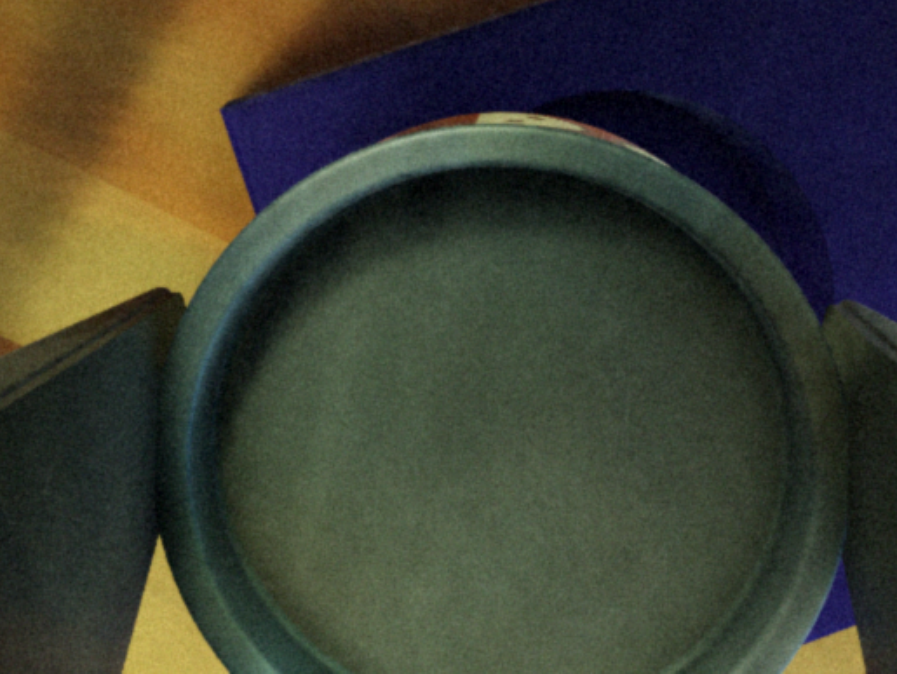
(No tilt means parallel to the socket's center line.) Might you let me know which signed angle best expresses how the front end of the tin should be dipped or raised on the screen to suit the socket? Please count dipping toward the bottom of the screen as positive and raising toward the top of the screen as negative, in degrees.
+3°
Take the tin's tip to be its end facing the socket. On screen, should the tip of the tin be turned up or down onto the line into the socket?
down
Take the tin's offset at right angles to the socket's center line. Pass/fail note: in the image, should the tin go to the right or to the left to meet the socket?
To the right
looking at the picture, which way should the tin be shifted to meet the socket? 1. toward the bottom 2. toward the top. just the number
2
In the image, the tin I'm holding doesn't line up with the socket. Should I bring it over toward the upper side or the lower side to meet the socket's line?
upper
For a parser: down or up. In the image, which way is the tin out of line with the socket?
down
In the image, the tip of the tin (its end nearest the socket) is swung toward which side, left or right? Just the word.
right
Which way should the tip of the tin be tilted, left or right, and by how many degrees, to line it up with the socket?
Left, 10 degrees
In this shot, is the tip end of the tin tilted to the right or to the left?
It's tilted to the right.
